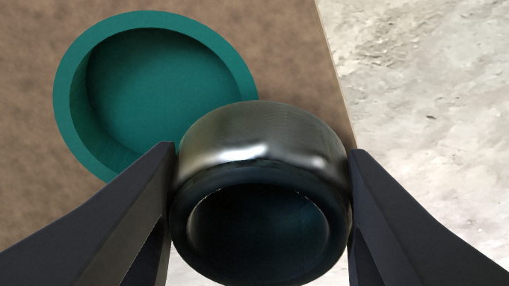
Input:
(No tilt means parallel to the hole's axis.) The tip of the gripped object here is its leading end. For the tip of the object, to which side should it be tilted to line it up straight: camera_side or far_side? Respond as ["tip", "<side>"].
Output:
["tip", "far_side"]
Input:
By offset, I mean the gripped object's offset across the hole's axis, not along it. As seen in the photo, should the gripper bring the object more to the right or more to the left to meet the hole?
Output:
It should bring it more to the left.
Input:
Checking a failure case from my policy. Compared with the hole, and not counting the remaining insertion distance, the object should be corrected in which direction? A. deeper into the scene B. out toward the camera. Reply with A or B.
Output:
B
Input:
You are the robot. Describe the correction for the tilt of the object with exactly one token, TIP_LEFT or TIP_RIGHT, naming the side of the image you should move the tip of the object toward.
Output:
TIP_RIGHT
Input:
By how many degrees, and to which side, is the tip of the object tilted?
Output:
2° to the left
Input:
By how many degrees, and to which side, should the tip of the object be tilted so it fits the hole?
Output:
2° to the right
